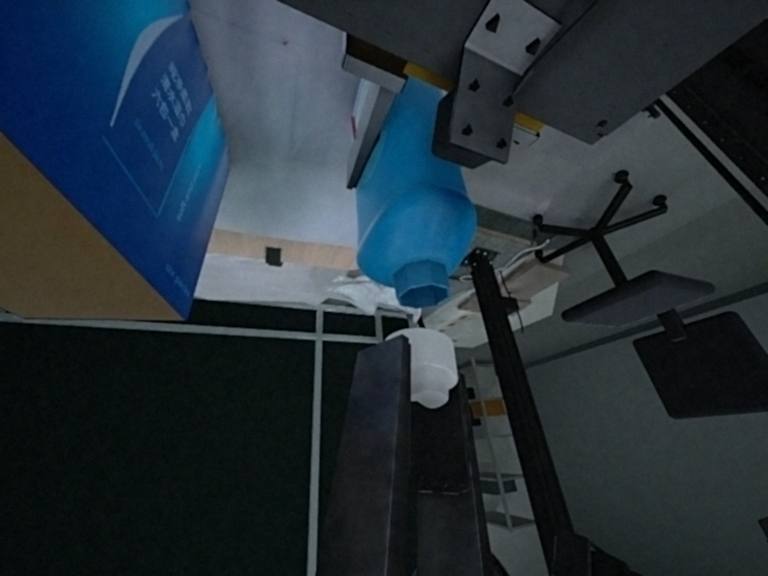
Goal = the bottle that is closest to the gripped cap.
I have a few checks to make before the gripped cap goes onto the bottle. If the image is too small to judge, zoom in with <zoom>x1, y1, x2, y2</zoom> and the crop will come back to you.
<zoom>290, 260, 480, 450</zoom>
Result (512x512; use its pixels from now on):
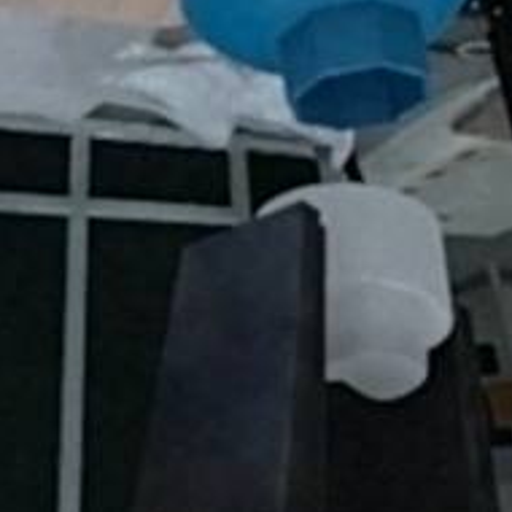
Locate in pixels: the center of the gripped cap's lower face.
(345, 234)
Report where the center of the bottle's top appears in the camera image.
(360, 100)
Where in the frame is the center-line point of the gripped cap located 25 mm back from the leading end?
(347, 383)
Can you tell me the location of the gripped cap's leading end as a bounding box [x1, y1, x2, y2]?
[253, 183, 439, 276]
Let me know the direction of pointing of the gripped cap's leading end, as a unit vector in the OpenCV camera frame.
[0.07, -0.76, 0.65]
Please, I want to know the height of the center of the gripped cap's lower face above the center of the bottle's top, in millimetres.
21 mm
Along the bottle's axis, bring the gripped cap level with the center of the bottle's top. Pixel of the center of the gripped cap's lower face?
(330, 123)
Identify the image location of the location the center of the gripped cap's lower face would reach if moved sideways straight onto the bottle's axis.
(379, 216)
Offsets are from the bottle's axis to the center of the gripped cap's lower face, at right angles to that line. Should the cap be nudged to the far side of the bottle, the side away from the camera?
No
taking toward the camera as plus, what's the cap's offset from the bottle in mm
-8 mm
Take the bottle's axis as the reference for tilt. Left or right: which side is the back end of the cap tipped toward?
Left
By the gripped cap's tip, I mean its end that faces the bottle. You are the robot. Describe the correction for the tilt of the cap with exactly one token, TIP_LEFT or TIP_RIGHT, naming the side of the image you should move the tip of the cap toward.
TIP_LEFT
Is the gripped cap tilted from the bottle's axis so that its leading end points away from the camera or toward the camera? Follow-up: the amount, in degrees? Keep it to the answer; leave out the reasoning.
away, 13°
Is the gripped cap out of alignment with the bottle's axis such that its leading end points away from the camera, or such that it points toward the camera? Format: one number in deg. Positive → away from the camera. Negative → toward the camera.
13
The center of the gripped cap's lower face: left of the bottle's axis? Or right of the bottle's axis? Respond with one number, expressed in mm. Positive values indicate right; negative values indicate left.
-6
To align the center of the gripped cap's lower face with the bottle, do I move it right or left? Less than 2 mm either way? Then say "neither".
right
